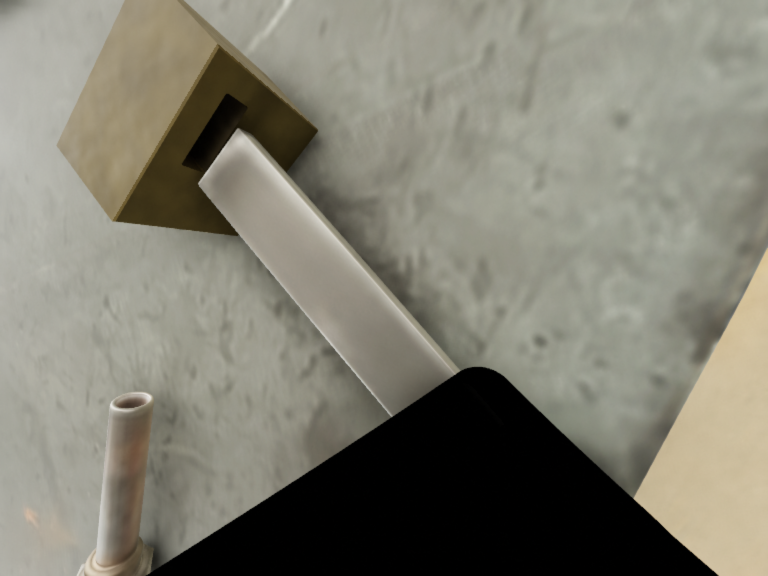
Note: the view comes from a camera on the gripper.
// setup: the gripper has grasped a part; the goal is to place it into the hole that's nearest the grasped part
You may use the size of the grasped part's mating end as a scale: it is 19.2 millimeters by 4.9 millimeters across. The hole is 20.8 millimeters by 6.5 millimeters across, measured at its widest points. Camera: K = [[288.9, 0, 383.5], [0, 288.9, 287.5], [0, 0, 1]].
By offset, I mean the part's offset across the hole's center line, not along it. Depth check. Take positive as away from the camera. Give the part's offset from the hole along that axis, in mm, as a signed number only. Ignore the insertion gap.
+4.7

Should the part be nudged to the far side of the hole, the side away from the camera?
No

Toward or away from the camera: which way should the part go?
Toward the camera

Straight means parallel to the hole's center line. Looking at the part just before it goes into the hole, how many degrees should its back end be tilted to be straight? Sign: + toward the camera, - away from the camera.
+6°
